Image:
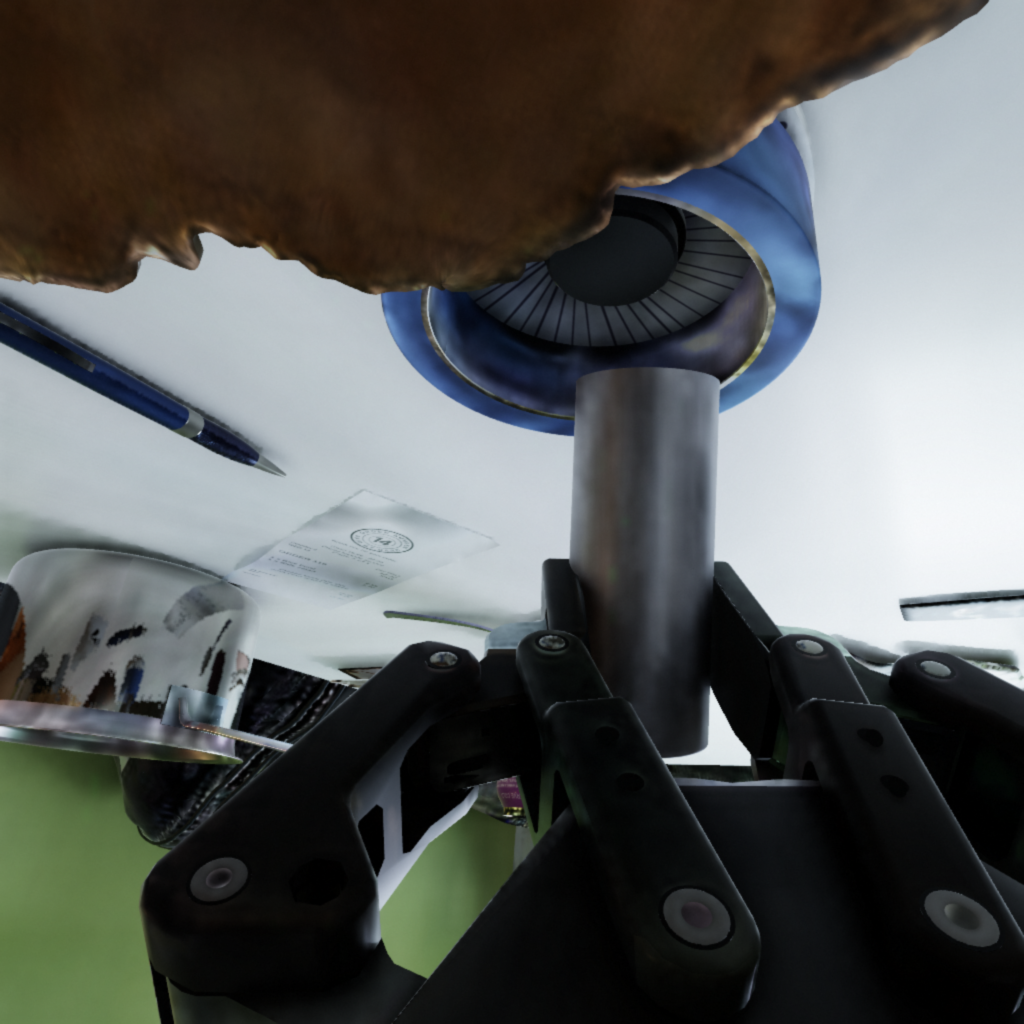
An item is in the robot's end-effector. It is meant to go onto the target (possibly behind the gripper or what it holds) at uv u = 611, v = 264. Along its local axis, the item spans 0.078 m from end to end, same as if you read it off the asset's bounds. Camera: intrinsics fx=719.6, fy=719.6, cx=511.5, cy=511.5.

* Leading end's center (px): [646, 383]
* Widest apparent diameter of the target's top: 133 px
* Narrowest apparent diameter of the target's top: 95 px
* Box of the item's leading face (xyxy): [576, 367, 719, 397]
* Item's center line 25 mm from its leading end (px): [642, 495]
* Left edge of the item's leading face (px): [576, 383]
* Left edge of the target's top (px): [545, 266]
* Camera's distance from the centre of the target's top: 17.4 cm
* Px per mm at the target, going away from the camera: 3.2
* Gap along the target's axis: 25.0 mm
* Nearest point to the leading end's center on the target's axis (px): [608, 355]
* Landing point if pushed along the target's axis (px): [647, 296]

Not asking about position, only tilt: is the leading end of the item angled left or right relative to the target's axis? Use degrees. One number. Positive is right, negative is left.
+1

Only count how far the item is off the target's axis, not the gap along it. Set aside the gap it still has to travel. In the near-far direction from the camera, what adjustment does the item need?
Move it nearer the camera.

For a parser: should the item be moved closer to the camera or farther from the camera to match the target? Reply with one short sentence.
It should be moved closer to the camera.

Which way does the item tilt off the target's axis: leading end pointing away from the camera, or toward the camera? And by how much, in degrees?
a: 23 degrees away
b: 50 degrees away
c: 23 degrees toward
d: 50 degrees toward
c

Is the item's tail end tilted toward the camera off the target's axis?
No

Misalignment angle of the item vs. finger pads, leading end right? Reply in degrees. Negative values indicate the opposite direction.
+1
